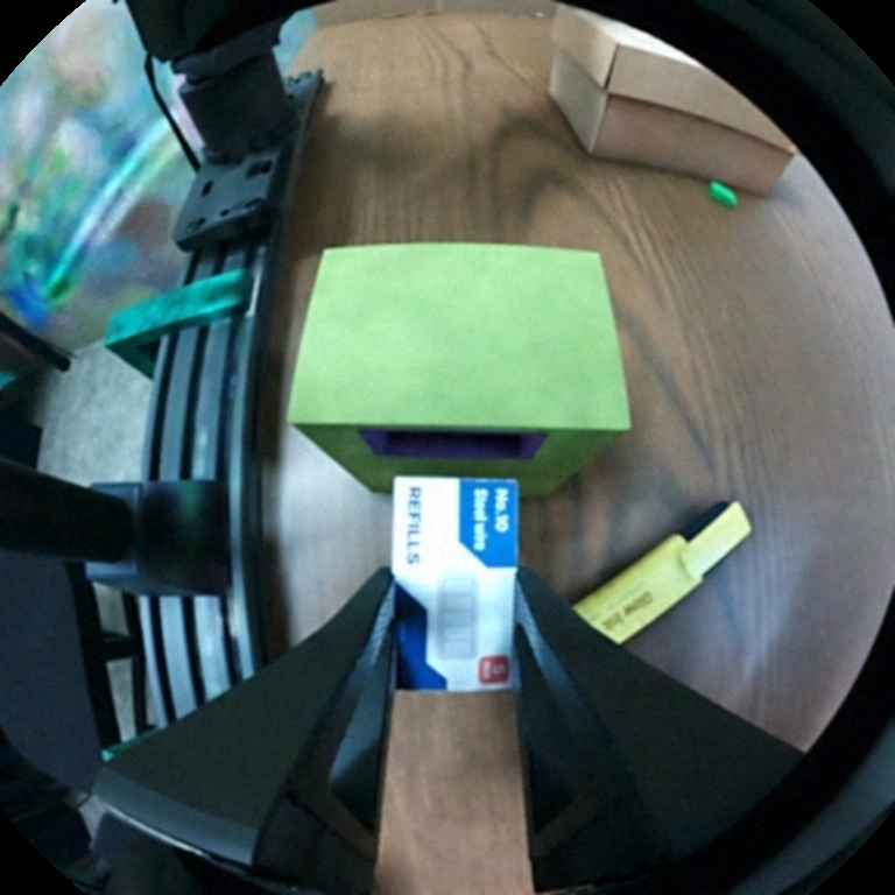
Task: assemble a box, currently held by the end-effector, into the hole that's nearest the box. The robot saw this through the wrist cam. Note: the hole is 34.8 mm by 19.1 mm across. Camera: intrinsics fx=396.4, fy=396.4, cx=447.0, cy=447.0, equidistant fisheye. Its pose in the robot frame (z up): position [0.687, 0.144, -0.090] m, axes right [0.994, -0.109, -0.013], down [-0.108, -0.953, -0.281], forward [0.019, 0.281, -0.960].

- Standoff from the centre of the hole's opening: 6 mm

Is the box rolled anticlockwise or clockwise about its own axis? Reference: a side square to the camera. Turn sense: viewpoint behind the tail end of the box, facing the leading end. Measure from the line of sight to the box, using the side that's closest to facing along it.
Clockwise
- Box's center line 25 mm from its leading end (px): x=453, y=579
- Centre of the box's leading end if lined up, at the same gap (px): x=452, y=471

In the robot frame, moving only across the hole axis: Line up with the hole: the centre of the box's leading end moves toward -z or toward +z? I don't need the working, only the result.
+z

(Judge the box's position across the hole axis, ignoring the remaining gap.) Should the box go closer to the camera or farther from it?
Closer

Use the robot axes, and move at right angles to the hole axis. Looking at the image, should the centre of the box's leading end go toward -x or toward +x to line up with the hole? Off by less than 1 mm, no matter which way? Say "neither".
neither
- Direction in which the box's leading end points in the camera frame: [0.02, -0.97, 0.23]
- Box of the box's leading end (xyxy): [395, 476, 517, 487]

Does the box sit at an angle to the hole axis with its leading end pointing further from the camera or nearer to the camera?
Nearer

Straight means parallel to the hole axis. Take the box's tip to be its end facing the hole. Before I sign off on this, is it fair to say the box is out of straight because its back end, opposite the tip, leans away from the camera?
Yes
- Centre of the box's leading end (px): x=454, y=482

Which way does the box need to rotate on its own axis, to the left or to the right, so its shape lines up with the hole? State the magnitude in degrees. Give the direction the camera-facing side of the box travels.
Left, 6°
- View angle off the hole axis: 73°

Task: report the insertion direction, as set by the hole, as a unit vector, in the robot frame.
[0.14, 0.99, 0.00]
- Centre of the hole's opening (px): x=453, y=445

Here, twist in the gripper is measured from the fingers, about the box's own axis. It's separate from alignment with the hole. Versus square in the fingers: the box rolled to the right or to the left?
Right
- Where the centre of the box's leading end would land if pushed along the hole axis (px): x=455, y=459

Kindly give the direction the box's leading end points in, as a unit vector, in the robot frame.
[0.13, 0.99, 0.06]

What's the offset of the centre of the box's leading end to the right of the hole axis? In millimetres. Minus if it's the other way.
1
